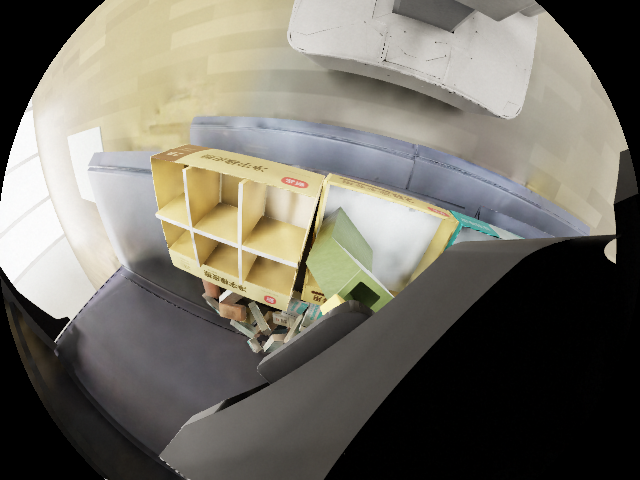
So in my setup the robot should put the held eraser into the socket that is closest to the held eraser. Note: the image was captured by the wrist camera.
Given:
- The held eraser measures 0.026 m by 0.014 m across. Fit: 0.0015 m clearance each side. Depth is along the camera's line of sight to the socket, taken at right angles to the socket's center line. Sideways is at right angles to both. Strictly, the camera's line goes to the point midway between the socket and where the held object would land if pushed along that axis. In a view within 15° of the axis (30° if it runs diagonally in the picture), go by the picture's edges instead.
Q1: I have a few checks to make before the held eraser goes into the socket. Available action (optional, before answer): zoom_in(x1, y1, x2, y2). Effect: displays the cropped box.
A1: zoom_in(270, 230, 410, 370)
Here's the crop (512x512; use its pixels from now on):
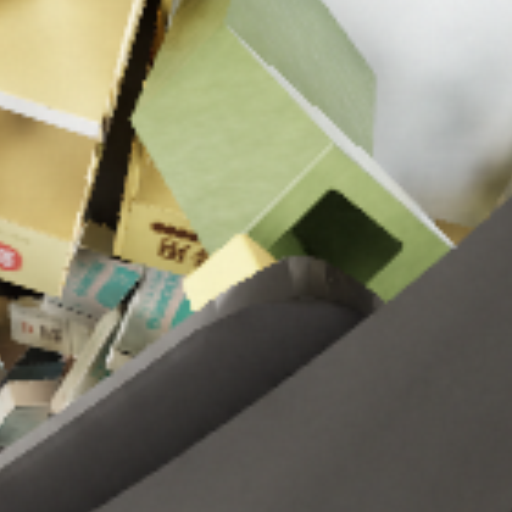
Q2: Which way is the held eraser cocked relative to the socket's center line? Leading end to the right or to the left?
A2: Right
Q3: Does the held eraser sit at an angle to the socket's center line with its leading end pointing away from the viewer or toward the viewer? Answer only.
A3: Away
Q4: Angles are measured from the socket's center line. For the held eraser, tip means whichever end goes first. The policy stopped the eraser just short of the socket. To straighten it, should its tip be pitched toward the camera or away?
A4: Its tip should be pitched toward the camera.
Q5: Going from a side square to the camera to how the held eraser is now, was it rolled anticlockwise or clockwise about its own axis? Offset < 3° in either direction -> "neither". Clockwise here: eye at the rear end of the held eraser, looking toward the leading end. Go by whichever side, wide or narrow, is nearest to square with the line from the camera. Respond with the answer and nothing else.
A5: Anticlockwise
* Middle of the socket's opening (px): [339, 249]
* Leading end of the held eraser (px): [254, 290]
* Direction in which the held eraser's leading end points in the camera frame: [-0.25, -0.37, 0.89]
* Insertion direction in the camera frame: [-0.35, -0.43, 0.83]
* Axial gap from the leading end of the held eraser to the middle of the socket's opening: 3.2 mm
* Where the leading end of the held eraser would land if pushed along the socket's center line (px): [247, 278]
